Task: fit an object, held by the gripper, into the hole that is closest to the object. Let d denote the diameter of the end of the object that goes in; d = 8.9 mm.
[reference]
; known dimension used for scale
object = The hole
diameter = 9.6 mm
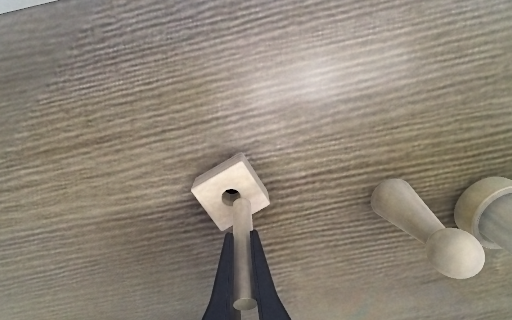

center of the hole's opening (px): (231, 198)
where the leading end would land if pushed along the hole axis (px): (241, 198)
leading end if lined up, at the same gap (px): (231, 203)
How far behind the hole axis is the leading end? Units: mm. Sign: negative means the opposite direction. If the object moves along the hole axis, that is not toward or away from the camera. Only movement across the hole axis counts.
0.1
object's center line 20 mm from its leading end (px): (243, 237)
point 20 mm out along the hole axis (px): (230, 218)
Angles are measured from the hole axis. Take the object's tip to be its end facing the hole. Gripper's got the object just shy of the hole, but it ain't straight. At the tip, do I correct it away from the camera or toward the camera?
Away
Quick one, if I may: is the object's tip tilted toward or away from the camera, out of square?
Toward
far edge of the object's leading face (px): (241, 209)
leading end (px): (241, 203)
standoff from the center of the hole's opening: 5.4 mm
